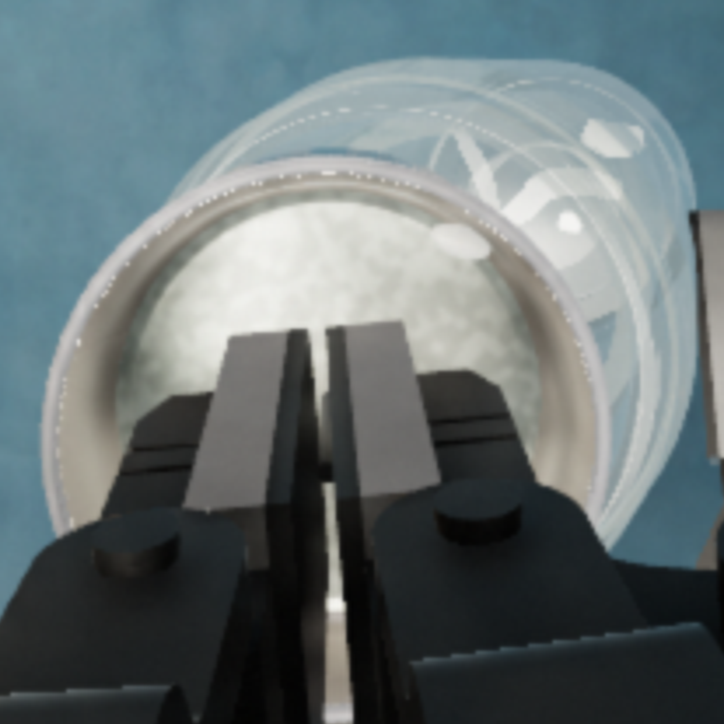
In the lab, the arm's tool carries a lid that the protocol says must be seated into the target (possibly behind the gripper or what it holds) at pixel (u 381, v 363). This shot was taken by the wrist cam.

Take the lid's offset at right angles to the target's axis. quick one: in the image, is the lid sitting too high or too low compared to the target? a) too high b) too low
a

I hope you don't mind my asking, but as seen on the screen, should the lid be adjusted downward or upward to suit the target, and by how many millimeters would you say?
Downward, 0.6 mm

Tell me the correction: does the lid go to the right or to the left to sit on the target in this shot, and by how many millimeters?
To the right, 3.6 millimeters

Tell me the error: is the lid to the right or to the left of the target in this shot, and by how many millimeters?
To the left, 3.6 millimeters

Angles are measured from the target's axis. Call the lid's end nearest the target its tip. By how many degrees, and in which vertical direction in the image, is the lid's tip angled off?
2° up

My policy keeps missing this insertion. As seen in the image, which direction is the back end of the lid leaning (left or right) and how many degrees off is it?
Right, 14 degrees

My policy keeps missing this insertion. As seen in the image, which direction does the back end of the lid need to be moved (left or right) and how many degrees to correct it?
Left, 14 degrees
